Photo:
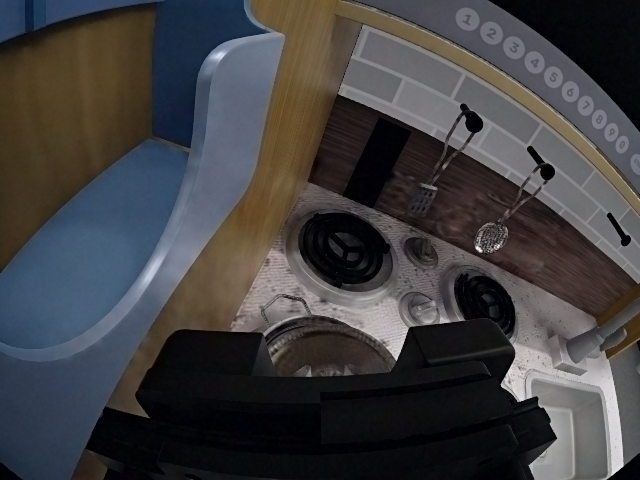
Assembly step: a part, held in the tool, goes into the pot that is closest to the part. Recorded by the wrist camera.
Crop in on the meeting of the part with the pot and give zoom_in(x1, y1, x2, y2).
zoom_in(160, 220, 420, 480)
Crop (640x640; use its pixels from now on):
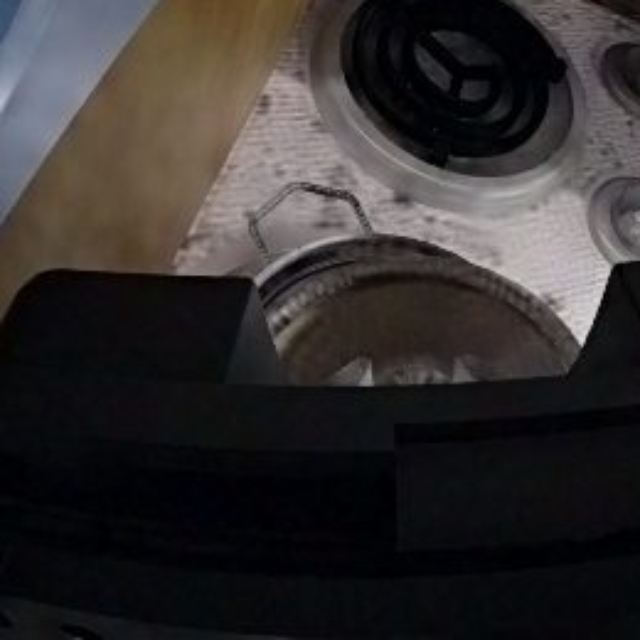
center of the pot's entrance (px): [395, 393]
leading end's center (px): [412, 423]
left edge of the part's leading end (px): [219, 418]
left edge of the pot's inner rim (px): [215, 373]
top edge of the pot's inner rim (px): [395, 239]
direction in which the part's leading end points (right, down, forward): [0.00, 0.70, 0.71]
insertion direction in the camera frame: [-0.28, 0.65, 0.71]
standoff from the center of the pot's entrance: 21.0 mm
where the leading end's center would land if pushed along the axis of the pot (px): [388, 439]
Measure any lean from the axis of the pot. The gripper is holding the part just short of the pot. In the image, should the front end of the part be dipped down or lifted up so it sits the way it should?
up
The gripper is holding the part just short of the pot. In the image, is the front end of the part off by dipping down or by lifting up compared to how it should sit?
down
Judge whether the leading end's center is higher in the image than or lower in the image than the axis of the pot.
lower
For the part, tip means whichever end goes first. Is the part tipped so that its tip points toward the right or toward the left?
Its tip points toward the right.
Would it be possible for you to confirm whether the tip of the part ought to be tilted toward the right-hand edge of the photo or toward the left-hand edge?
It ought to be tilted toward the left-hand edge.
